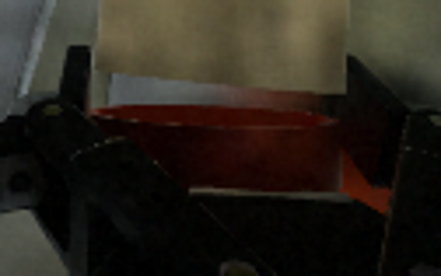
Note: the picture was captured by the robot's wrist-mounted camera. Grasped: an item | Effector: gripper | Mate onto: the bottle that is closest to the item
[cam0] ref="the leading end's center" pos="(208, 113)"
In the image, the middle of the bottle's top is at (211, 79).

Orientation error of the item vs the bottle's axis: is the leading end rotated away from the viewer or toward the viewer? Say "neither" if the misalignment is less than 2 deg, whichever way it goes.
neither
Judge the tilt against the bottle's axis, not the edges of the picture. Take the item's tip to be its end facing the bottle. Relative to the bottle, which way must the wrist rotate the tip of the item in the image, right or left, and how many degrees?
Right, 4 degrees
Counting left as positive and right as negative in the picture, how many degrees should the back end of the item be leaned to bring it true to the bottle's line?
4°
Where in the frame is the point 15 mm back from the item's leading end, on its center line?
(207, 163)
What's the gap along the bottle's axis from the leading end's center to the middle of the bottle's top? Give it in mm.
10.6 mm
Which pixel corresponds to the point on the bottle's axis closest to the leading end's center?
(209, 117)
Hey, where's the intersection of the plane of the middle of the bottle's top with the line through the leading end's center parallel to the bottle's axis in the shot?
(210, 78)
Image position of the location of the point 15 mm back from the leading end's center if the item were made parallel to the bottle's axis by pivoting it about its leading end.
(204, 162)
